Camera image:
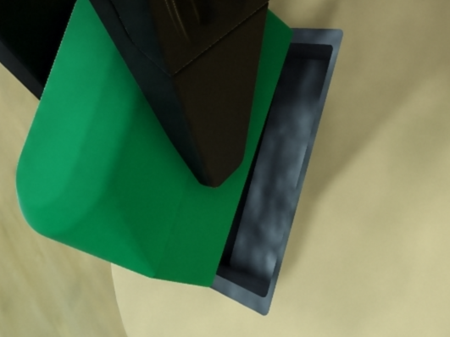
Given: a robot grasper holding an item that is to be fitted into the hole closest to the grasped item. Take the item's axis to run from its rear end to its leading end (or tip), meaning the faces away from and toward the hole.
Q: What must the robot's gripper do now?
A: Swing the item's rear end 7 degrees toward the bottom of the picture and 10 degrees to the far side, pivoting on its leading end. Turn it 2 degrees clockwise, as seen from its rear end. Then guide it straight in.

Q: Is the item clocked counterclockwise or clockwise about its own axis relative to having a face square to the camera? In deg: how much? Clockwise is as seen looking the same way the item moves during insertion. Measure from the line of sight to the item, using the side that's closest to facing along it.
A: 9 degrees counterclockwise

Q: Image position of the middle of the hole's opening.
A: [256, 161]

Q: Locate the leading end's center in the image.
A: [205, 145]

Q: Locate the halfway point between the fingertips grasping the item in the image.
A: [177, 160]

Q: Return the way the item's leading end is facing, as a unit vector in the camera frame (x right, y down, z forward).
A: [0.50, 0.24, 0.83]

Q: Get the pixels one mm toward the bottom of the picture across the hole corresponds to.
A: 3.7

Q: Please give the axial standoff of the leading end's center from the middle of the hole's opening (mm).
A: 17.6

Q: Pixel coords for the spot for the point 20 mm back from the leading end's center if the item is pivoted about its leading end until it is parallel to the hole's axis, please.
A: [135, 125]

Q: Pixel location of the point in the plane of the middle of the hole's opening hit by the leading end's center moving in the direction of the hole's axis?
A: [256, 159]

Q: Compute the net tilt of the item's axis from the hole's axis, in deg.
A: 12
